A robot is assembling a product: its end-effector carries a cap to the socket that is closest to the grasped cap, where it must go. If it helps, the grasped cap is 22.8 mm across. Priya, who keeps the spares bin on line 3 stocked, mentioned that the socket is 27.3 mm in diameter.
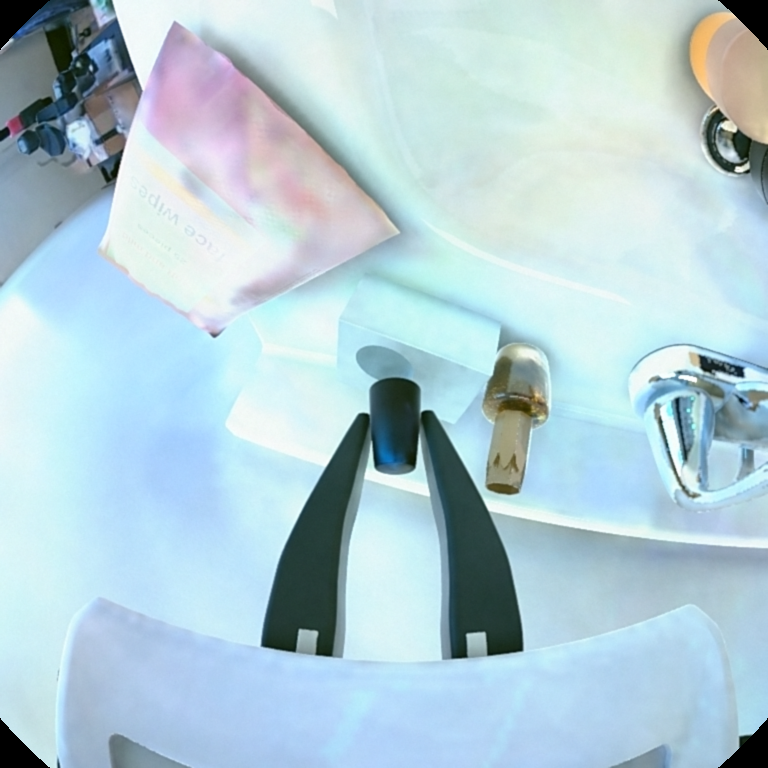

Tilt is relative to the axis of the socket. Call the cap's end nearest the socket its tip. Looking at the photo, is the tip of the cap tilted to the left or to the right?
To the left.
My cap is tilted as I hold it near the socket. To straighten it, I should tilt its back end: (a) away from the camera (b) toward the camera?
a
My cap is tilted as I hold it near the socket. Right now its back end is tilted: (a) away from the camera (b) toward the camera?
b
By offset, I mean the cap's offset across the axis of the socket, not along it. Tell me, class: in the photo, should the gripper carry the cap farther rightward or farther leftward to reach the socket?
It should carry it farther leftward.
